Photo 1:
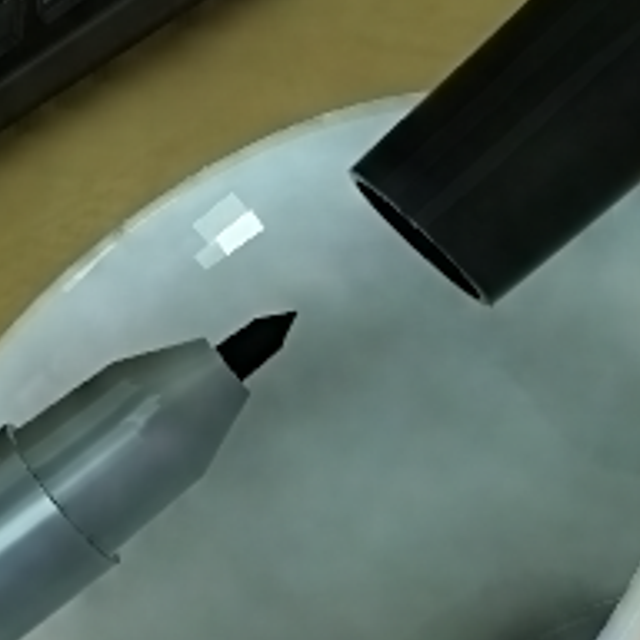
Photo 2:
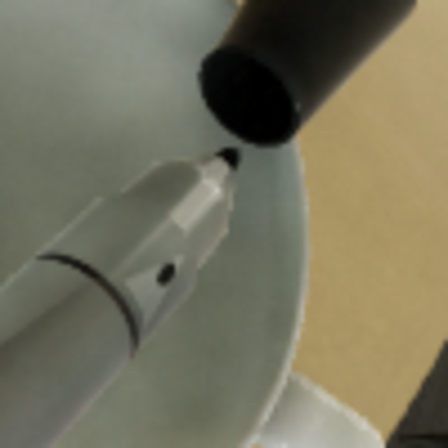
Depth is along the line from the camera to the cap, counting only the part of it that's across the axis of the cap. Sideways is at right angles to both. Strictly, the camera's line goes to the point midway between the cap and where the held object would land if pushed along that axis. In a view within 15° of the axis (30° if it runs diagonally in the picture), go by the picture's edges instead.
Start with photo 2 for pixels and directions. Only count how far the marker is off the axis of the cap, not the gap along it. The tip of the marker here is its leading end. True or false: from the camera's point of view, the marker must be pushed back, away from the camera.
True
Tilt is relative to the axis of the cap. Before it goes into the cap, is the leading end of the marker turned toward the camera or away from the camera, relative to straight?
away
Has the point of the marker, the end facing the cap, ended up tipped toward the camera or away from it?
Away from it
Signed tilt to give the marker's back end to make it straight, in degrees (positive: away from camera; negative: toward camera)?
+6°
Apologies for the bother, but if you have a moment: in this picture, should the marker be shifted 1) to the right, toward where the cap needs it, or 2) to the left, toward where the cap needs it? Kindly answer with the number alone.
2
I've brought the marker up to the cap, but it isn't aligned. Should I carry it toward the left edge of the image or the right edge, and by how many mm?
The left edge, 3.7 mm
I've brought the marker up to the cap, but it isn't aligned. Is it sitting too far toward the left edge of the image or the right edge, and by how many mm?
The right edge, 3.7 mm
